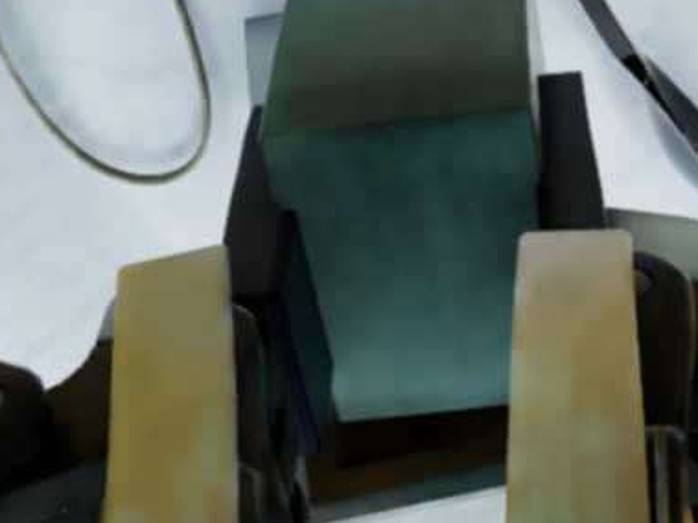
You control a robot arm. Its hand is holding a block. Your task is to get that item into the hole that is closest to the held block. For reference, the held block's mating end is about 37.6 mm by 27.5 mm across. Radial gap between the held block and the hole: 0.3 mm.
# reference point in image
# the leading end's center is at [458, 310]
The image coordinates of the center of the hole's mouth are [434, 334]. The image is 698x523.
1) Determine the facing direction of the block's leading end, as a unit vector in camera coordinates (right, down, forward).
[0.11, 0.81, 0.58]
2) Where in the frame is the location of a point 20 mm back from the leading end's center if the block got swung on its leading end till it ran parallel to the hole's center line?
[435, 182]
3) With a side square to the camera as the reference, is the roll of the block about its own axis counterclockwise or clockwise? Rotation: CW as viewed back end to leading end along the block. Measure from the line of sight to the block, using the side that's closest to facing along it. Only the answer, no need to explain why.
clockwise
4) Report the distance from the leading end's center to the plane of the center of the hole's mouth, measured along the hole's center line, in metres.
0.003 m
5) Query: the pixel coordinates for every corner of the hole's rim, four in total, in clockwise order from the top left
[310, 259], [519, 218], [576, 420], [333, 470]
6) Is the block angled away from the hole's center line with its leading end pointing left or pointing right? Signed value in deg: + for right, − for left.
+0.8
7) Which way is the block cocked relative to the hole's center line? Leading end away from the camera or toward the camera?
toward
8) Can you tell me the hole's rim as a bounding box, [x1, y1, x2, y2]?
[310, 218, 576, 470]
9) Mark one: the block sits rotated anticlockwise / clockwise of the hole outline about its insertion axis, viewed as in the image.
clockwise
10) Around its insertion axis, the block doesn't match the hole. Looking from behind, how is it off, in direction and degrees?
Clockwise by 9.5°
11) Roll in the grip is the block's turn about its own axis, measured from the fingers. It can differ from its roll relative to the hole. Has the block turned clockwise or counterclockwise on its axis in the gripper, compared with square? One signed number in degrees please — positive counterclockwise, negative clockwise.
-1.8
